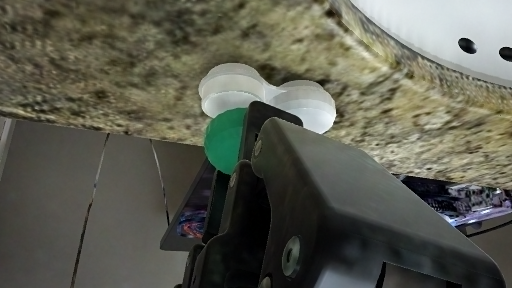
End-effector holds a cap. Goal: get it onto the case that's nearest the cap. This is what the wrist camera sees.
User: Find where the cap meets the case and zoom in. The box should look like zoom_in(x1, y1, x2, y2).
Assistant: zoom_in(140, 10, 310, 180)
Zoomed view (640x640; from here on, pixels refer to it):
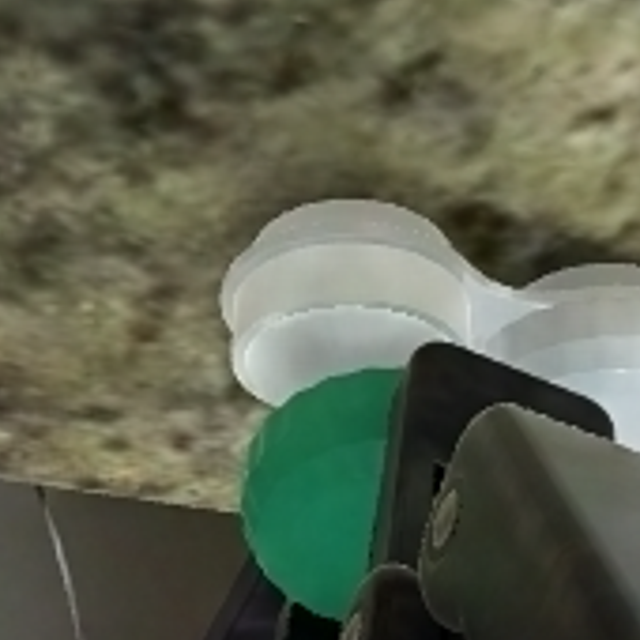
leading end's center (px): [393, 478]
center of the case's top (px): [351, 365]
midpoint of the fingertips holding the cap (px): [435, 508]
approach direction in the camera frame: [-0.02, -0.90, 0.43]
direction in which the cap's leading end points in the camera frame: [-0.04, -0.72, 0.70]
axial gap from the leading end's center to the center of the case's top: 15.7 mm
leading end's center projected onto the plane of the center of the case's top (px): [392, 351]
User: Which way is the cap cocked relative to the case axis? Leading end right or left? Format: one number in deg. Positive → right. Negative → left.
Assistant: -1
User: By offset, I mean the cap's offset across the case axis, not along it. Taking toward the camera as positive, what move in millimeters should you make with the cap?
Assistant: -3.2 mm
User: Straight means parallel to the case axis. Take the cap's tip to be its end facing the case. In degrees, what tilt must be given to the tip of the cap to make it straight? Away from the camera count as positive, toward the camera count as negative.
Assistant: -19°
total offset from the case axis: 5.5 mm
